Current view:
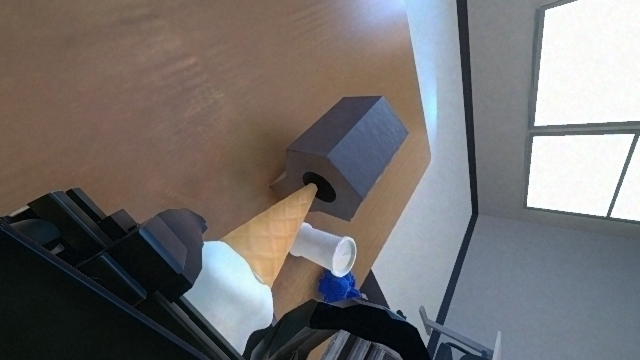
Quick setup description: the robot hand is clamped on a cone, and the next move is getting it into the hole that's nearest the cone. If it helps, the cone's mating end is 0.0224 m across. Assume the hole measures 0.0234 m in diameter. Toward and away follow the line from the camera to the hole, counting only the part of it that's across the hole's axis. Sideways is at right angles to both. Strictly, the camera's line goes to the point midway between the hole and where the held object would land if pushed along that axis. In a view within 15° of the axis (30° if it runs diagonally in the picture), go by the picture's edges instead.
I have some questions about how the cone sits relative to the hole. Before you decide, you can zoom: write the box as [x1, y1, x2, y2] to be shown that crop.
[160, 100, 400, 340]
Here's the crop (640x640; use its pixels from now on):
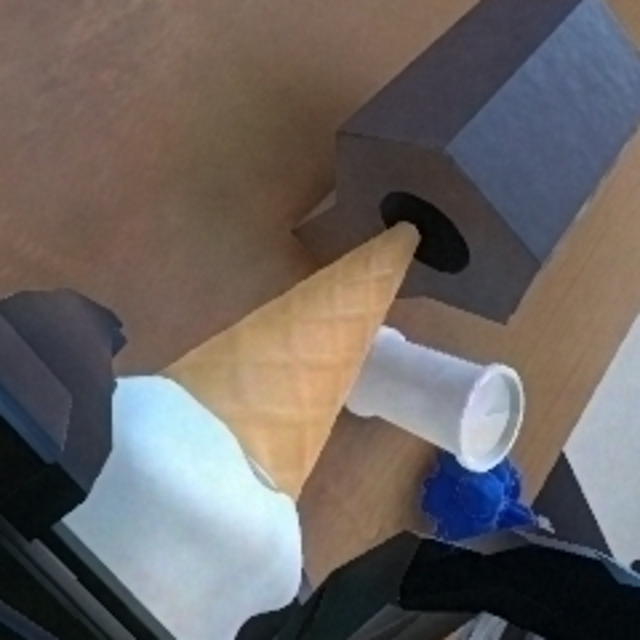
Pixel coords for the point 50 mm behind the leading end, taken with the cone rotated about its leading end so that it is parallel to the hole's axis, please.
(230, 434)
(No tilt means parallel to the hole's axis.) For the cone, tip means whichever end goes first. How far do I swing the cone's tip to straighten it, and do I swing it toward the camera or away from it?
4.7°, toward the camera
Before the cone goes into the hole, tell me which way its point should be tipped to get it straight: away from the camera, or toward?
Toward
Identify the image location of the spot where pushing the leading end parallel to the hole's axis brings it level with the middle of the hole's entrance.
(423, 216)
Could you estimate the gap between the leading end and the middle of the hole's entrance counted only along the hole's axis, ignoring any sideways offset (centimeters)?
0.4 cm
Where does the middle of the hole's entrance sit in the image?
(423, 233)
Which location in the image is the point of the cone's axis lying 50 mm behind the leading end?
(232, 430)
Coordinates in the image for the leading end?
(412, 228)
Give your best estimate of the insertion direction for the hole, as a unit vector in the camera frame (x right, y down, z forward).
[0.57, -0.65, 0.51]
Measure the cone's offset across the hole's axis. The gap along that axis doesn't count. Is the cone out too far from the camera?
No
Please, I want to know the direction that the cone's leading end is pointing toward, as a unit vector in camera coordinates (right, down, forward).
[0.54, -0.61, 0.58]
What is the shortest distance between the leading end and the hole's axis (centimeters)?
0.6 cm
